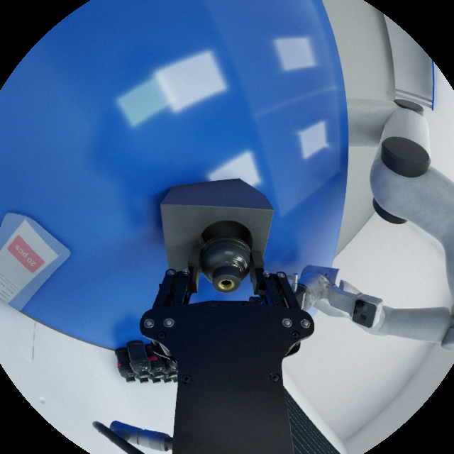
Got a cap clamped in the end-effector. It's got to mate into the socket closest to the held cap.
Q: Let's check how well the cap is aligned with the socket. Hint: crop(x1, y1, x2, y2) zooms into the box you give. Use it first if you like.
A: crop(170, 190, 290, 310)
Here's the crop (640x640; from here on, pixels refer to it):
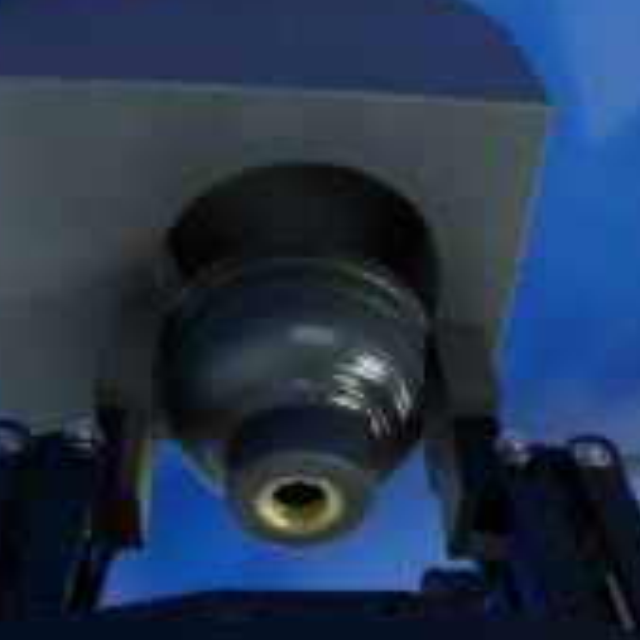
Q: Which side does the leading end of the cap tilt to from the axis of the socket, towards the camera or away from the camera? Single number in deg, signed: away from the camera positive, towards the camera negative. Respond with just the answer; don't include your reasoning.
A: 0
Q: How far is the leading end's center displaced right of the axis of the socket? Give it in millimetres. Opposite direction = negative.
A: -1.0
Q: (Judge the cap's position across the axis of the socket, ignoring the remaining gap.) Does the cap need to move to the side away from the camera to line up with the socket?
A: No
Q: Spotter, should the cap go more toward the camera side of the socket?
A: Yes
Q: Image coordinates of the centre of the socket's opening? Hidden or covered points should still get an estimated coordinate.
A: (299, 287)
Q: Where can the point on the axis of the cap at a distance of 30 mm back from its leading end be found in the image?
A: (299, 499)
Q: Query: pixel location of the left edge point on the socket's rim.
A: (156, 292)
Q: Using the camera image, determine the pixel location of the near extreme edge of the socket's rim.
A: (294, 161)
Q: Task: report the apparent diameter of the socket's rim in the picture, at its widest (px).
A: 286 px
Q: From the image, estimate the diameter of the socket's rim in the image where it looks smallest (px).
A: 231 px
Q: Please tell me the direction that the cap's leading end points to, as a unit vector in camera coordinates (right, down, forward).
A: [-0.02, -0.51, 0.86]
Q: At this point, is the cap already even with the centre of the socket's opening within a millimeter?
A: No
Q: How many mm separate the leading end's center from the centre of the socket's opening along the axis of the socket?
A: 7.2 mm
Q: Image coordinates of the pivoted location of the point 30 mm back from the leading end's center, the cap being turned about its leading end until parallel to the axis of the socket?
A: (301, 498)
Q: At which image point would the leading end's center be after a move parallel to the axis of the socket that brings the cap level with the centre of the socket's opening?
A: (294, 323)
